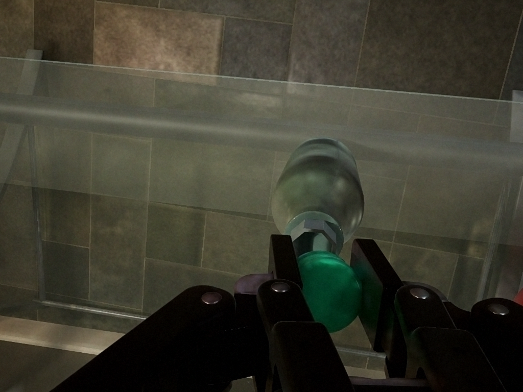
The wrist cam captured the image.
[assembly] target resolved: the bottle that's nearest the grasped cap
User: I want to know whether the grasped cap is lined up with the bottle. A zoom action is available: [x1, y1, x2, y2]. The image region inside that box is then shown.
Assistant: [250, 200, 400, 350]
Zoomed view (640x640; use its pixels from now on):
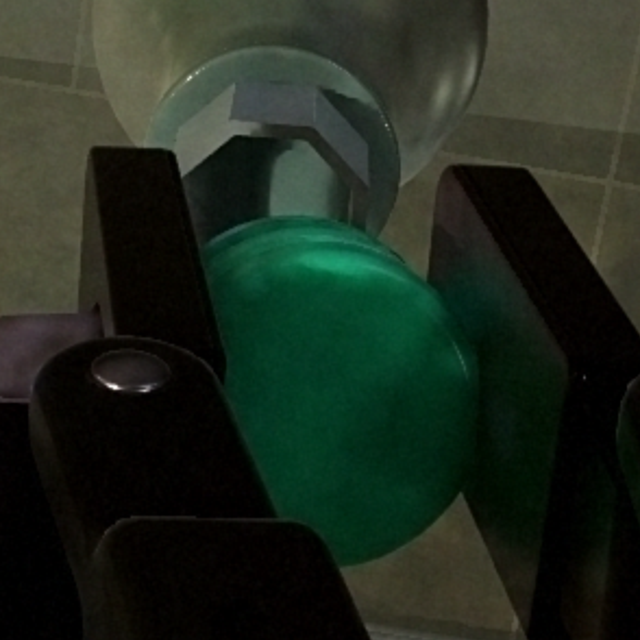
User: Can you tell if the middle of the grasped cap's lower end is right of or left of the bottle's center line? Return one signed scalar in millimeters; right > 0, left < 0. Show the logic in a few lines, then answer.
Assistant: Leading end at (290, 362), bottle at (264, 219)
Gap along the axis ≈ 21.2 mm
Pushed straight on, it lands at (297, 263)
Its miss has a component of 37.0 px right
Scale that way ≈ 10.7 px/mm
Offset = 37.0 / 10.7 = 3.5 mm
So: 3.5
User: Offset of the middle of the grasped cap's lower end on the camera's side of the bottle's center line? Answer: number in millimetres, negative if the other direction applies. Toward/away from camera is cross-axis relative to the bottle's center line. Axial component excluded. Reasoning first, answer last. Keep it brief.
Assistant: Leading end at (290, 362), bottle at (264, 219)
Gap along the axis ≈ 21.2 mm
Pushed straight on, it lands at (297, 263)
Its miss has a component of 40.5 px away from the camera
Scale that way ≈ 9.89 px/mm
Offset = 40.5 / 9.89 = 4.1 mm
So: -4.1
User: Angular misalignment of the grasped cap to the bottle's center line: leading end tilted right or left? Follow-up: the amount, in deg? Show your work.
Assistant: Leading end at (290, 362)
10 mm back along its center line: (314, 395)
If it were straight, that would be at (286, 417)
The difference has a component of 26.1 px right
At about 12.74 px/mm, that's 26.1 / 12.74 = 2.0 mm
Its rear end leans asin(2.0 / 10) = 12° that way, so its leading end points left
So: left, 12 deg
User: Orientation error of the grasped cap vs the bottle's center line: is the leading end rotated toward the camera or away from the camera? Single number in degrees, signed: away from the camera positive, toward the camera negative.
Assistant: 12
